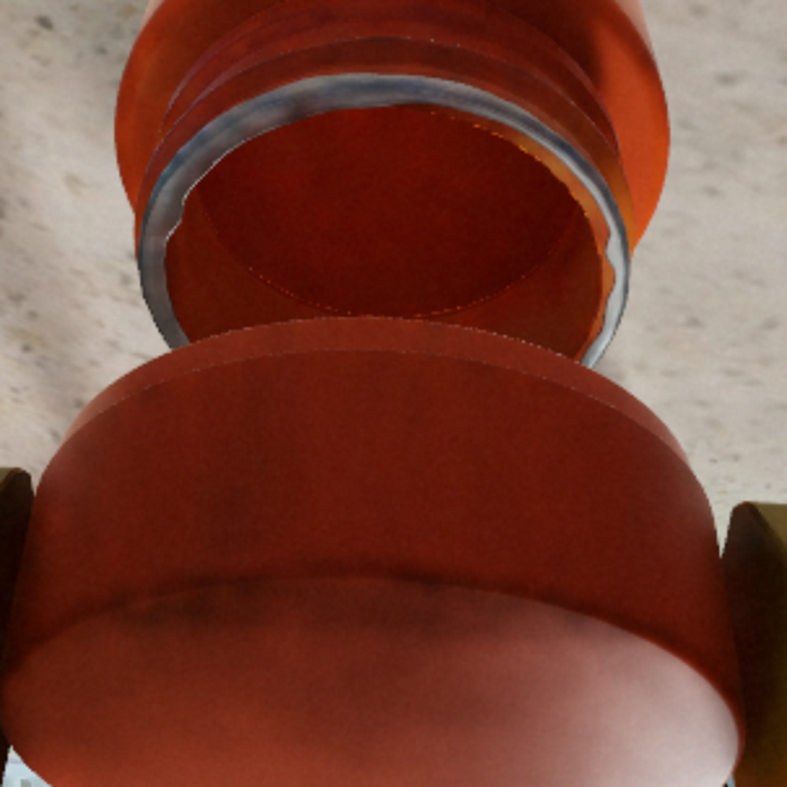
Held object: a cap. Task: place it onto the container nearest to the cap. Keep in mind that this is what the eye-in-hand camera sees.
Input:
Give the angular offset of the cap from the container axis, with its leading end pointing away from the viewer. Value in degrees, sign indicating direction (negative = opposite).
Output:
-7

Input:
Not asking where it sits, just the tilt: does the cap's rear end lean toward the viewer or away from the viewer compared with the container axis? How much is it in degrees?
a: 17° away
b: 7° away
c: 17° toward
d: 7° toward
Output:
b

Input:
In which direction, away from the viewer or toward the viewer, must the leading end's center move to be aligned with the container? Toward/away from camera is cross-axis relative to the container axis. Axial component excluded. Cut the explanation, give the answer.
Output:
toward

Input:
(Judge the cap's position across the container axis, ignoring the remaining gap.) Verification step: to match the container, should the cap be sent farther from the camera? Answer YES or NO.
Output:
NO

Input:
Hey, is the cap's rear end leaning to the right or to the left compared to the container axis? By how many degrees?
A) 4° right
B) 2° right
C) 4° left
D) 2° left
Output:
B
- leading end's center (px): (369, 518)
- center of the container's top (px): (380, 289)
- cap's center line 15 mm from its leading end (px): (365, 709)
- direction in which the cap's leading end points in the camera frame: [0.05, -0.70, 0.71]
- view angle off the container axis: 42°
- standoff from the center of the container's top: 15.6 mm
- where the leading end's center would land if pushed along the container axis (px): (377, 373)
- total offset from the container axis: 10.0 mm
